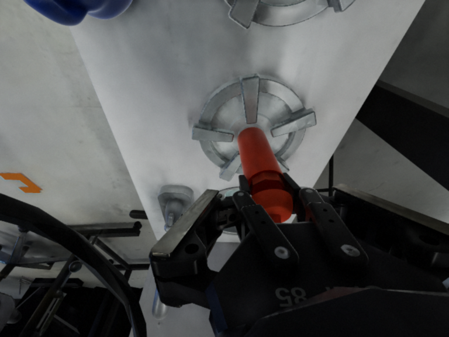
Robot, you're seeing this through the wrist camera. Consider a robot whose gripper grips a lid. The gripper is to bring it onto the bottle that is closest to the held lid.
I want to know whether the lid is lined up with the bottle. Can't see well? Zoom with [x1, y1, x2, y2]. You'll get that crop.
[220, 150, 320, 250]
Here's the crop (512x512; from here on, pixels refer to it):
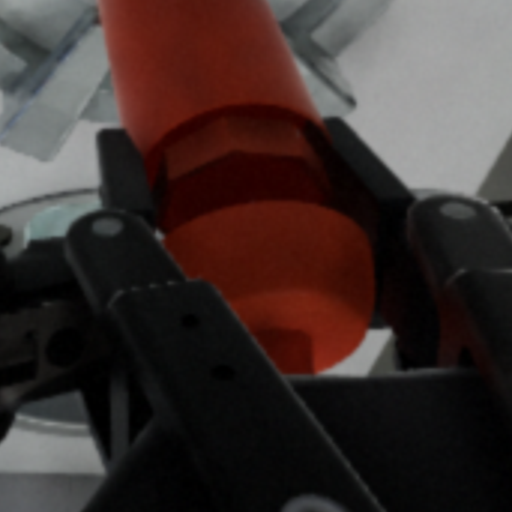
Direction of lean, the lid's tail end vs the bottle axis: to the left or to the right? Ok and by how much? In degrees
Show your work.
Leading end at (252, 268)
10 mm back along its center line: (265, 326)
If it were straight, that would be at (265, 323)
The difference has a component of 1.2 px to the left
At about 6.91 px/mm, that's 1.2 / 6.91 = 0.2 mm
Its tail end leans asin(0.2 / 10) = 1° that way, so its leading end points to the right
Answer: Left, 1 degree
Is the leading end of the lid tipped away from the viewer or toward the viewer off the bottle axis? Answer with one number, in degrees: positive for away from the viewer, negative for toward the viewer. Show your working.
If it were straight, the lid would be seen about 54° from end-on
It's seen about 58° from end-on
Its tail end leans 58 - 54 = 4° away from the viewer, so its leading end points toward the viewer
Answer: -4
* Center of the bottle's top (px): (242, 211)
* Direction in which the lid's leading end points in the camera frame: [-0.01, -0.72, 0.69]
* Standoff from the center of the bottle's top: 11.6 mm
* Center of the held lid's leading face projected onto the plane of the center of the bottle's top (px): (239, 211)
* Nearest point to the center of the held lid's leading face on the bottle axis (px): (256, 268)
